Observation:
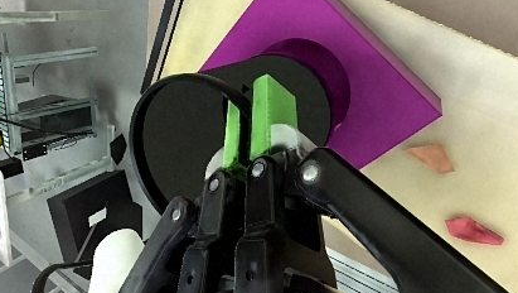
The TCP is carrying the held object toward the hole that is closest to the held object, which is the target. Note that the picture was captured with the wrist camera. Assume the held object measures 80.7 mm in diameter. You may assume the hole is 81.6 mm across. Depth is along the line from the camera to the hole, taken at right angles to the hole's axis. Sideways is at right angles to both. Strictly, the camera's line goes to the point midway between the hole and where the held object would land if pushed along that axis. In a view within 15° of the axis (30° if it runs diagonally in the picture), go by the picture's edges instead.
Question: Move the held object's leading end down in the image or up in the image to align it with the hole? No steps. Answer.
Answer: up
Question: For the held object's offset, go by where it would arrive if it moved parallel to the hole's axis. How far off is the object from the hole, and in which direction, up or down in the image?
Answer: 5.0 mm down
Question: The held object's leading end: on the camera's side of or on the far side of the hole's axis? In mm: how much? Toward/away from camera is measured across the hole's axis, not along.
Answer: far side, 5.1 mm
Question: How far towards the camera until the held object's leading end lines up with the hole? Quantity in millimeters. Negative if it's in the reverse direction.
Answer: 5.1
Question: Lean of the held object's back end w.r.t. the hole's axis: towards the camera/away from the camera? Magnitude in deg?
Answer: 0°
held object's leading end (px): [277, 110]
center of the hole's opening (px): [294, 92]
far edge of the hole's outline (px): [255, 114]
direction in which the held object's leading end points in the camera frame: [0.51, -0.21, 0.83]
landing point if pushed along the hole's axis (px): [292, 101]
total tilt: 1°
